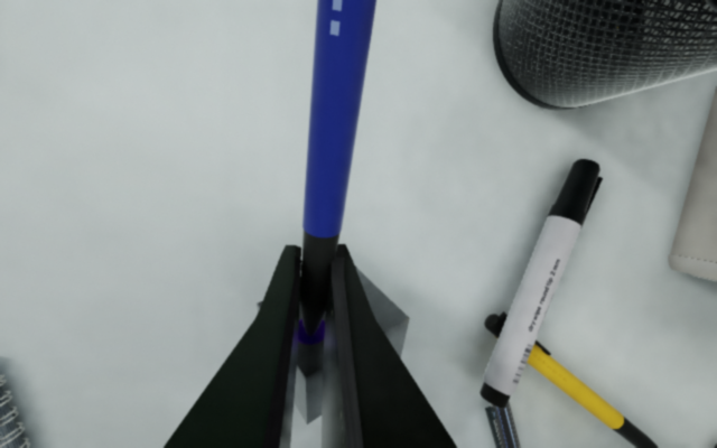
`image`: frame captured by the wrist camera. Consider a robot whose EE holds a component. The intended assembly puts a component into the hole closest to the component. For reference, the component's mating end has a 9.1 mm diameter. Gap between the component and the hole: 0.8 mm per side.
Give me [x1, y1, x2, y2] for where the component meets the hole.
[240, 250, 370, 380]
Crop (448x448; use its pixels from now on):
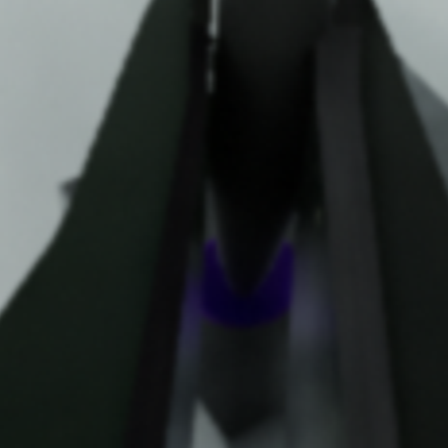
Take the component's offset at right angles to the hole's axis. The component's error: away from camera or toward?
Toward the camera.
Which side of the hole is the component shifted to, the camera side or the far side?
The camera side, 1.6 mm.
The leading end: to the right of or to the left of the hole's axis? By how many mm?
Left, 0.2 mm
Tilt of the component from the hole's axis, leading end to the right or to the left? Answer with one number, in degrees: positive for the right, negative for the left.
-5
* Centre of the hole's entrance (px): [245, 276]
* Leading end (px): [244, 286]
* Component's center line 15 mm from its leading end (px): [256, 176]
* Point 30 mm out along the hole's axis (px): [242, 41]
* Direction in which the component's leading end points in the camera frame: [-0.15, 0.82, 0.55]
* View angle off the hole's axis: 38°
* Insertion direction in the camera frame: [-0.07, 0.82, 0.57]
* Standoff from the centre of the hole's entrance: 0.7 mm
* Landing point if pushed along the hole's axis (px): [244, 290]
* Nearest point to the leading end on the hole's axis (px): [245, 272]
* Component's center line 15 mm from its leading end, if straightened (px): [242, 176]
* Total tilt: 5°
